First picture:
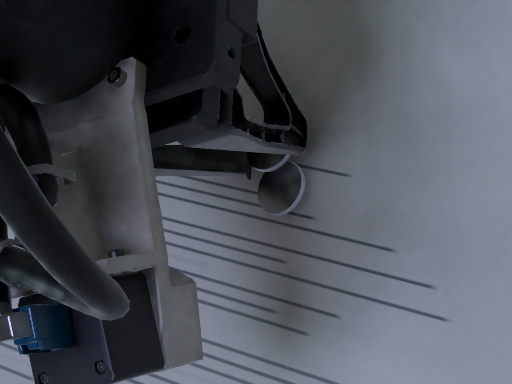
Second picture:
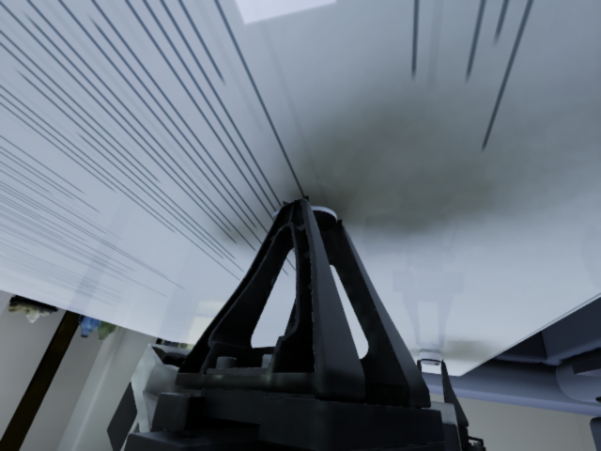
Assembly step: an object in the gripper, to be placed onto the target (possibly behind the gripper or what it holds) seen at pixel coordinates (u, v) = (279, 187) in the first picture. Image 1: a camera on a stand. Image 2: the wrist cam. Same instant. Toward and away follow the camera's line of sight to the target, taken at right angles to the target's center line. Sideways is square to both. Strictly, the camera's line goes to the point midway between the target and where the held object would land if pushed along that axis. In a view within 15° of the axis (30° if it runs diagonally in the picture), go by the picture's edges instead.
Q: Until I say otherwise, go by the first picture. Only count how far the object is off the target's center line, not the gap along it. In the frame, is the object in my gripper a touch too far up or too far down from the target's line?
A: up
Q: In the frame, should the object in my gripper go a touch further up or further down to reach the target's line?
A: down
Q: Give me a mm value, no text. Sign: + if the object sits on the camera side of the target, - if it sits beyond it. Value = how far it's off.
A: -10.0
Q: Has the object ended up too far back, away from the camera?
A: Yes
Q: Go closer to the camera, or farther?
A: Closer.
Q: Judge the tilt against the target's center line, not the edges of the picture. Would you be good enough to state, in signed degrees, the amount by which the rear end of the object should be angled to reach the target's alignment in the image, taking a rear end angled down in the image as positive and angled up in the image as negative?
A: +6.0°
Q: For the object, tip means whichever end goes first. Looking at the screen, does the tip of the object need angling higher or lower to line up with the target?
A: Higher
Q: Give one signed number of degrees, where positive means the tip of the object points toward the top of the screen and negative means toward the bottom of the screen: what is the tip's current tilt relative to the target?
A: -6.0
